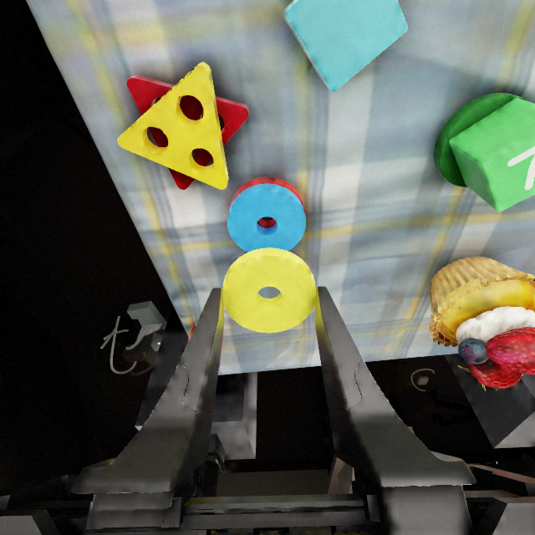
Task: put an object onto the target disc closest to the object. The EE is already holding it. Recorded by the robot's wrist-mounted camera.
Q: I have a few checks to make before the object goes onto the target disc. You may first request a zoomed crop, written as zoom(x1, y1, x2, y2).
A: zoom(110, 170, 340, 400)
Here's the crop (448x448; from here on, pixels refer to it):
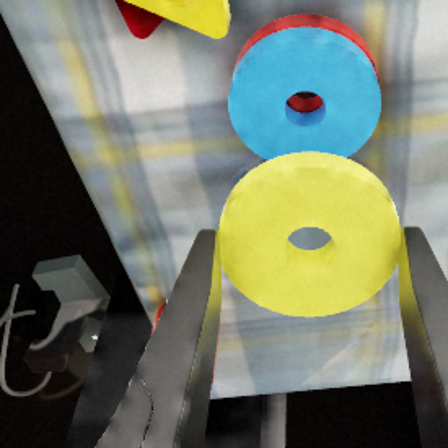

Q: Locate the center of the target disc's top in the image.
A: (304, 109)

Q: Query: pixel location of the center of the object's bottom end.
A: (309, 229)

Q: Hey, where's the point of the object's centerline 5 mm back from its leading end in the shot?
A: (309, 241)

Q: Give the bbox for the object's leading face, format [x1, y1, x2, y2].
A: [220, 150, 396, 298]

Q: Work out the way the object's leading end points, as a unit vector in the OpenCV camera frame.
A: [-0.01, -0.50, 0.87]

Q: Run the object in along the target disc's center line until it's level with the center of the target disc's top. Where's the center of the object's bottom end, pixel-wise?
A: (307, 140)

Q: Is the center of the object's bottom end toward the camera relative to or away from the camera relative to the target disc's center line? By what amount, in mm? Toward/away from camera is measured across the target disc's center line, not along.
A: away, 10.9 mm

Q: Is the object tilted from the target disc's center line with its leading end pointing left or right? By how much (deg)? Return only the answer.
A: 0°

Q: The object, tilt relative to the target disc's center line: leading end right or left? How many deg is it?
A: 0°

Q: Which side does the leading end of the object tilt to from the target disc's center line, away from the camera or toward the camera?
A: away

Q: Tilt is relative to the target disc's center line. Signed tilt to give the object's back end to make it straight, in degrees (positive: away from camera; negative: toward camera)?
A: +11°

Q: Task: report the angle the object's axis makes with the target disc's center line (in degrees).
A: 11°
